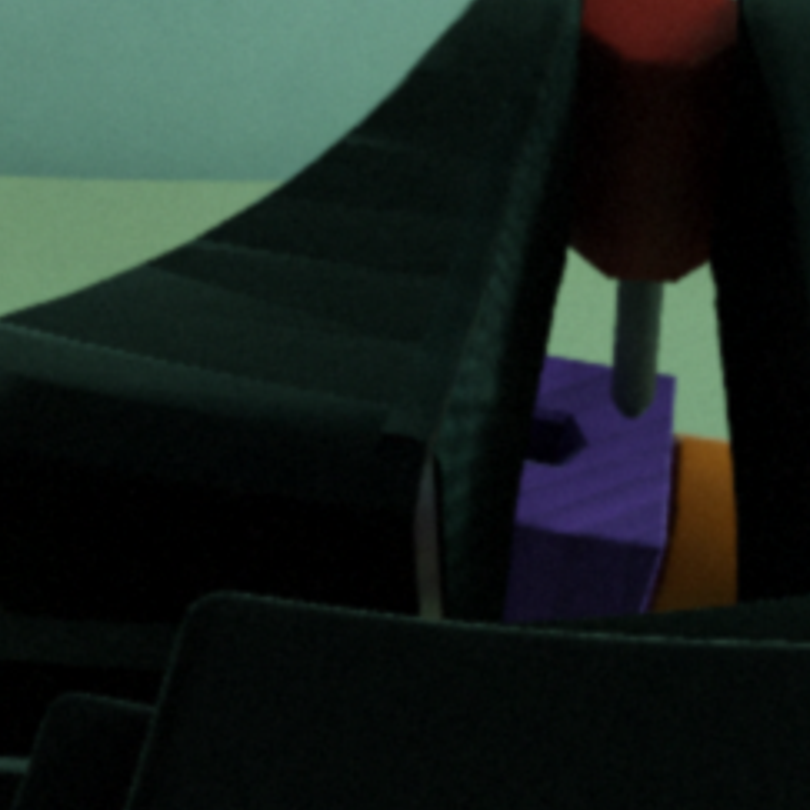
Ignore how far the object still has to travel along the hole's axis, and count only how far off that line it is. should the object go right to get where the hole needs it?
no

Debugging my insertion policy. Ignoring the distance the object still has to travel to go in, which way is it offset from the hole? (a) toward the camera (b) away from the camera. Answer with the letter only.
b

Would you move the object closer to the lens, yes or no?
Yes

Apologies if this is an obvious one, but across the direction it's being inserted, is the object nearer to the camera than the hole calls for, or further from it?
further

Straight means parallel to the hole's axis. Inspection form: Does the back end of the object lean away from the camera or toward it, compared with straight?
The back end leans 2° toward the camera.

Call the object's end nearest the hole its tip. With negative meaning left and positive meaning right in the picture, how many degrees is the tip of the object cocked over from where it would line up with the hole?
7°
